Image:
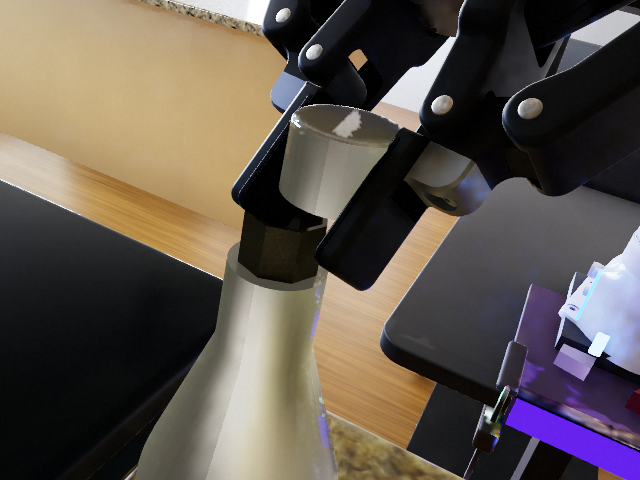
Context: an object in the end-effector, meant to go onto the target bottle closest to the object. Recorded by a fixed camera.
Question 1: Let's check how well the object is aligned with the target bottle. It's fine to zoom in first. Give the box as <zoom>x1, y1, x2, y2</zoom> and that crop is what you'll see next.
<zoom>200, 80, 450, 330</zoom>
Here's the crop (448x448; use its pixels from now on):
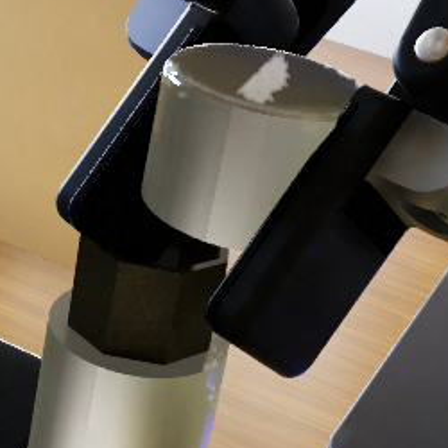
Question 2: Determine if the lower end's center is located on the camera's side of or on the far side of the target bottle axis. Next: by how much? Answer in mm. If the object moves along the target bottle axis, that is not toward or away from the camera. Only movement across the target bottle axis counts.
camera's side, 9.0 mm
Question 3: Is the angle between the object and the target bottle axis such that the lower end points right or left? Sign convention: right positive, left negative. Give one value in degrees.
0.4
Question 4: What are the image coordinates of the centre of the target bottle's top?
[157, 234]
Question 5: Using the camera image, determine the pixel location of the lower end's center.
[244, 205]
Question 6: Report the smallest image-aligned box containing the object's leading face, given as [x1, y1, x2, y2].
[141, 162, 346, 255]
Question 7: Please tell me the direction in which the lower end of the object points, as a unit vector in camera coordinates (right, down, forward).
[-0.18, 0.86, 0.48]
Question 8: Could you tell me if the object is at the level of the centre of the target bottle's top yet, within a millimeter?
no
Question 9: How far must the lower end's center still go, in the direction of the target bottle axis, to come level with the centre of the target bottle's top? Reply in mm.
12.0 mm
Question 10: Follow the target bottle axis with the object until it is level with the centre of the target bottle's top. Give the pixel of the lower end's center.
[228, 275]
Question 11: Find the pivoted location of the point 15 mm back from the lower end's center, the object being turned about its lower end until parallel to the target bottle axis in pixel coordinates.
[266, 109]
